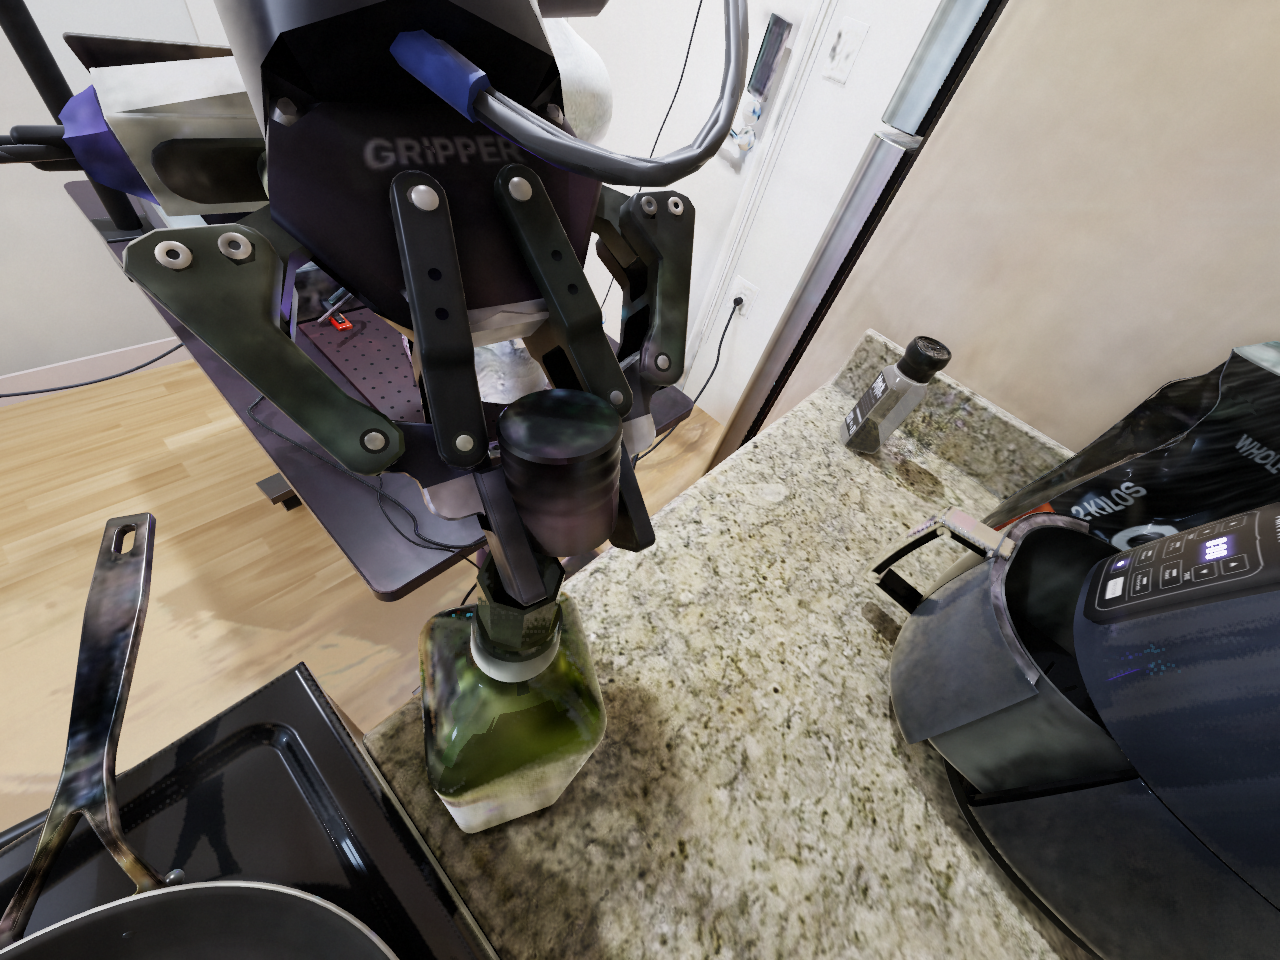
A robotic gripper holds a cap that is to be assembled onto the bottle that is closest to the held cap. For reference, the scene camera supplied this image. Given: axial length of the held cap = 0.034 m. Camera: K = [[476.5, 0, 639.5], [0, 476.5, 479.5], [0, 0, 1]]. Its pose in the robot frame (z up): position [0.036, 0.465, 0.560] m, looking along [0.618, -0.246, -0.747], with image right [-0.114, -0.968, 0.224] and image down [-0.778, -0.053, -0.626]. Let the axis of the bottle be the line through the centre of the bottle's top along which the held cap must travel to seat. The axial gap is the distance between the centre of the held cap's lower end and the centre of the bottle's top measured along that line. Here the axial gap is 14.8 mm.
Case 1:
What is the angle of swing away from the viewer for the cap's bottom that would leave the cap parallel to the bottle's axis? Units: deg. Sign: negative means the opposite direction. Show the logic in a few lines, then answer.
If it were straight, the cap would be seen about 35° from end-on
It's seen about 43° from end-on
Its upper end leans 43 - 35 = 8° away from the viewer, so its bottom points toward the viewer
Answer: 8

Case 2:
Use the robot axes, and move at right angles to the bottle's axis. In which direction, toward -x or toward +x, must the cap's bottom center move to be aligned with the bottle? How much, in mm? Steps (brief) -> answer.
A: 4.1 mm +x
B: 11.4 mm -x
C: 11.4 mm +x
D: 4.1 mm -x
Move to the right ≈ -10.0 mm, along [-0.11, -0.99, 0.00]
Move away from the viewer ≈ -12.6 mm, along [0.99, -0.11, 0.00]
x: -10.0 × -0.11 + -12.6 × 0.99 = -11.4 mm
Answer: B

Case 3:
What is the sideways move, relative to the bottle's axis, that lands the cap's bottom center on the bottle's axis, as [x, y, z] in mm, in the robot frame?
[-11.5, 11.3, 0.0]

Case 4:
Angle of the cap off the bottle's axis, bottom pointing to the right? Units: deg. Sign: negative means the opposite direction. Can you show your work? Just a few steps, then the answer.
Bottom at [564, 515]
30 mm back along its center line: [560, 434]
If it were straight, that would be at [577, 446]
The difference has a component of 18.7 px to the left
At about 4.06 px/mm, that's 18.7 / 4.06 = 4.6 mm
Its upper end leans asin(4.6 / 30) = 9° that way, so its bottom points to the right
Answer: 9

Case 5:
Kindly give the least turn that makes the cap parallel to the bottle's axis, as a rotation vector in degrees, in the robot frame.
[8, -8, 0]

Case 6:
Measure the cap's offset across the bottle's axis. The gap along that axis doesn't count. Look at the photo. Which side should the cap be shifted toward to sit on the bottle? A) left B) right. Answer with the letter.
A

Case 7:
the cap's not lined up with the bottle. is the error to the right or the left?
to the right

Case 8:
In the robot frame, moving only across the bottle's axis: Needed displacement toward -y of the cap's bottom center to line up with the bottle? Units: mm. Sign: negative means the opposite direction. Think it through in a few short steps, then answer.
Move to the right ≈ -10.0 mm, along [-0.11, -0.99, 0.00]
Move away from the viewer ≈ -12.6 mm, along [0.99, -0.11, 0.00]
y: -10.0 × -0.99 + -12.6 × -0.11 = 11.3 mm
Answer: -11.3

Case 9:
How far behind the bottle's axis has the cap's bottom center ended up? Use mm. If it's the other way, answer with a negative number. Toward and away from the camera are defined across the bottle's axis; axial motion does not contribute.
12.6

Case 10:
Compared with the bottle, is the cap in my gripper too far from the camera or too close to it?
It's too far from the camera.
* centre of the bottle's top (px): [522, 574]
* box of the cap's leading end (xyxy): [511, 480, 617, 557]
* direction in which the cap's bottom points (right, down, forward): [-0.07, 0.73, 0.68]
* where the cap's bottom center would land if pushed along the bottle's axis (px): [560, 542]
